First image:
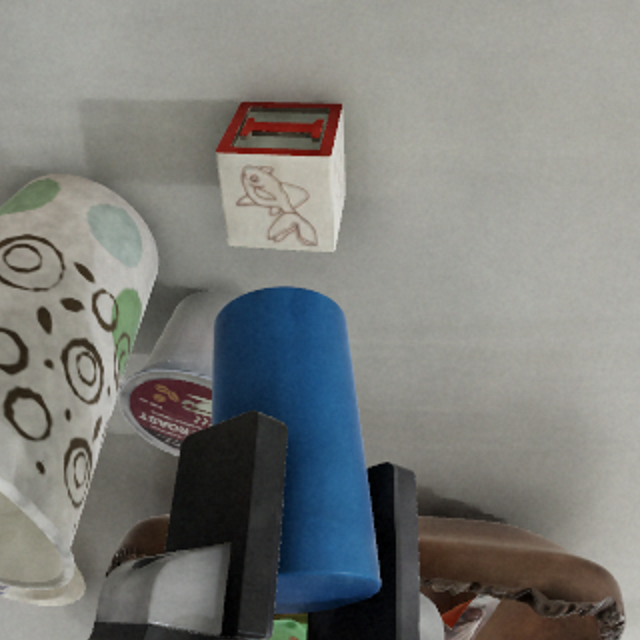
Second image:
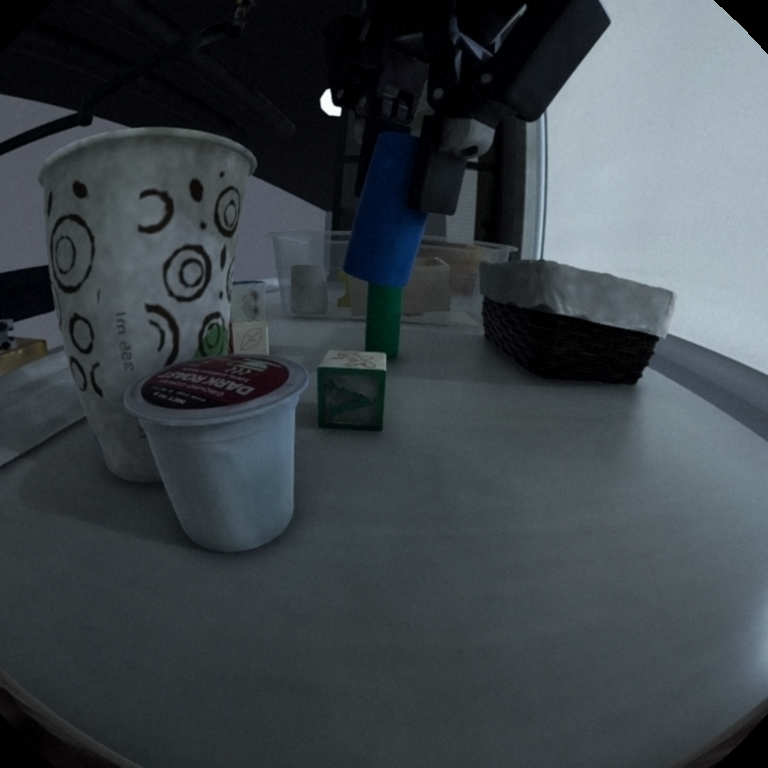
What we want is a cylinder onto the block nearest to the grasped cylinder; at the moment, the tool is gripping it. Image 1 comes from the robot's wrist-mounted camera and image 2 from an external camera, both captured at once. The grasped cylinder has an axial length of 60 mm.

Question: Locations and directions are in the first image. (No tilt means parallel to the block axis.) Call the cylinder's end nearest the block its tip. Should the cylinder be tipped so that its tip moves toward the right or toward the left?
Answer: Its tip should move toward the right.

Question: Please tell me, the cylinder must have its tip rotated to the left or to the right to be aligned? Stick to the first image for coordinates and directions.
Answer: To the right.

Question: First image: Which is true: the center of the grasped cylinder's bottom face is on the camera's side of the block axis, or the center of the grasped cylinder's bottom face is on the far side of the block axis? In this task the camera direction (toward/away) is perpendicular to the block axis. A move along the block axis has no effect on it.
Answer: far side

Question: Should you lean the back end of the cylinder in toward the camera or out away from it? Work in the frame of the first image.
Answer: toward

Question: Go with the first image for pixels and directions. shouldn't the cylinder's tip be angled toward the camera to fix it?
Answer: no

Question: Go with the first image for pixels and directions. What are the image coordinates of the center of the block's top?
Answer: [276, 204]

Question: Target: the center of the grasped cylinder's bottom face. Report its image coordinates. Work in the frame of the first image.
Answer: [280, 327]

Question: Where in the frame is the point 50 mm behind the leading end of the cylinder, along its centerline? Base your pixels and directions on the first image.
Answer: [291, 544]

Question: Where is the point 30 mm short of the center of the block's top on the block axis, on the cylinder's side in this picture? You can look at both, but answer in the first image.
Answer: [251, 279]

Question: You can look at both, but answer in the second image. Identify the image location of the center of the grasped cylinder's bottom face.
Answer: [374, 276]

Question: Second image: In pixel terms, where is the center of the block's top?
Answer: [354, 358]

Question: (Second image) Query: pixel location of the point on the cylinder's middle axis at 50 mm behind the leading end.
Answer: [406, 164]

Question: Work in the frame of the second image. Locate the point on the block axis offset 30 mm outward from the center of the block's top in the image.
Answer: [356, 294]

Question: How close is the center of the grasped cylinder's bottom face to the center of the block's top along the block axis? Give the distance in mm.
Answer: 39 mm

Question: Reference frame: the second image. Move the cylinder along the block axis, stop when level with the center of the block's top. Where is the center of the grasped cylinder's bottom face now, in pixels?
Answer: [370, 363]

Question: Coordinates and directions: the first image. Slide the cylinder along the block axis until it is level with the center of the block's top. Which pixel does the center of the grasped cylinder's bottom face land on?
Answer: [306, 223]

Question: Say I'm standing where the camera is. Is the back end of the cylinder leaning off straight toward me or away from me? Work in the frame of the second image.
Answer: Toward
